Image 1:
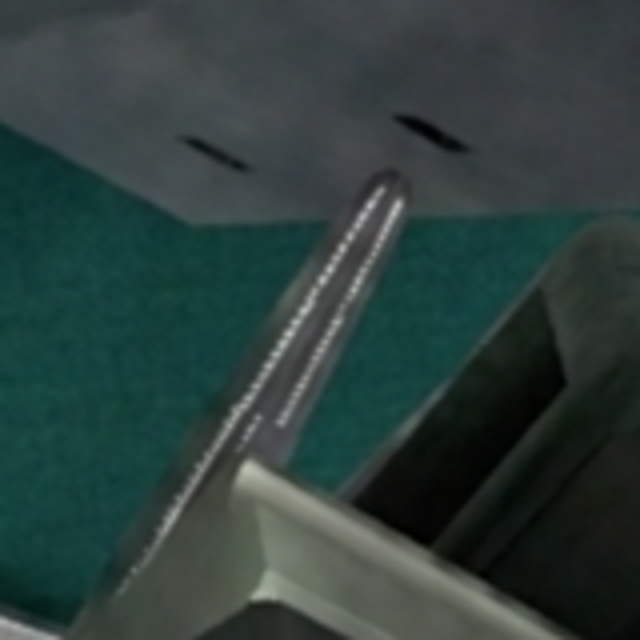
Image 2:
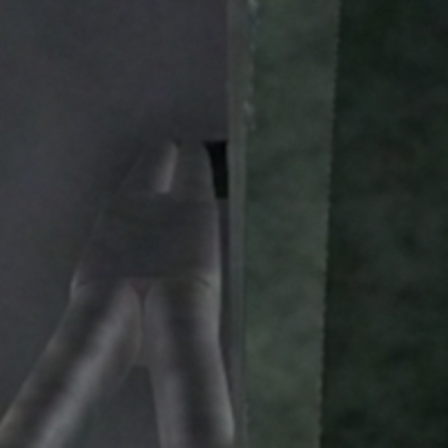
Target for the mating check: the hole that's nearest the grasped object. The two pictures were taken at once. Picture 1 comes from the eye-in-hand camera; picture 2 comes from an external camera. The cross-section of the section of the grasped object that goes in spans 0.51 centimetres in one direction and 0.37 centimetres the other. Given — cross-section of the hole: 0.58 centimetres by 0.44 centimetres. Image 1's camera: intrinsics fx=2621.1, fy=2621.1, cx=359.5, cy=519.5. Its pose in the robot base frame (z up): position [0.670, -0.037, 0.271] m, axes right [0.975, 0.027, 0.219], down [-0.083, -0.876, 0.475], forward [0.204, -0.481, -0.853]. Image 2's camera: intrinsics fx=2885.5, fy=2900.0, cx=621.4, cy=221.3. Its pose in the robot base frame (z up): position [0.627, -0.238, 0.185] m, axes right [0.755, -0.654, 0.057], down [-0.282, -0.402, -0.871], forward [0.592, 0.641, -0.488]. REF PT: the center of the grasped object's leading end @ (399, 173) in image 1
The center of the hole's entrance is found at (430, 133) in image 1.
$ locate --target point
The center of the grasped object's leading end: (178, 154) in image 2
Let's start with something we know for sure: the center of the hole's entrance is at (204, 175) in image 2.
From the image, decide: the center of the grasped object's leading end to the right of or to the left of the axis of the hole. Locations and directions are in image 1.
left

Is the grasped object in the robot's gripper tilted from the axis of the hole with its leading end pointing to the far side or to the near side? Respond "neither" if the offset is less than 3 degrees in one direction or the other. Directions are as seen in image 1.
near side

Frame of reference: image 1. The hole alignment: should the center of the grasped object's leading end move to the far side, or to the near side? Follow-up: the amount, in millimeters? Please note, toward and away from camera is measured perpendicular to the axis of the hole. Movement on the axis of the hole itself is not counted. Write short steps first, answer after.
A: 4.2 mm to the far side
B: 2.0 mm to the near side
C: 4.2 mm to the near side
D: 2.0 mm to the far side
Leading end at (399, 173), hole at (430, 133)
Gap along the axis ≈ 4.1 mm
Pushed straight in, it lands at (422, 121)
Its miss has a component of 7.1 px to the near side
Scale that way ≈ 3.48 px/mm
Offset = 7.1 / 3.48 = 2.0 mm
Final answer: D

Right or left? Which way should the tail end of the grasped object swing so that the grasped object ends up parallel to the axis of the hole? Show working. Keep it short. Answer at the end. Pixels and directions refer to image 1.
Leading end at (399, 173)
20 mm back along its center line: (255, 415)
If it were straight, that would be at (287, 429)
The difference has a component of 34.6 px left
At about 14.12 px/mm, that's 34.6 / 14.12 = 2.5 mm
Its tail end leans asin(2.5 / 20) = 7° that way, so its leading end points right
Final answer: right
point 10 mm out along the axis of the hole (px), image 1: (375, 258)
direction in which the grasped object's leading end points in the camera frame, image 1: [0.51, -0.86, -0.03]
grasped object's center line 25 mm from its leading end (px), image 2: (155, 256)
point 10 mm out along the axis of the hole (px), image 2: (207, 183)
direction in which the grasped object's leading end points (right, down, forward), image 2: [-0.10, -0.24, 0.97]
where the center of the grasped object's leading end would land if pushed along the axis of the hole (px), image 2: (178, 151)

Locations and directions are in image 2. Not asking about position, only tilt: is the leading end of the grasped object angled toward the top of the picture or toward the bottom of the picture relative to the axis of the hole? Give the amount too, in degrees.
10 degrees up

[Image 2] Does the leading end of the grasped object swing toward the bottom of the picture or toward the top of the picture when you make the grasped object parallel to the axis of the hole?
down
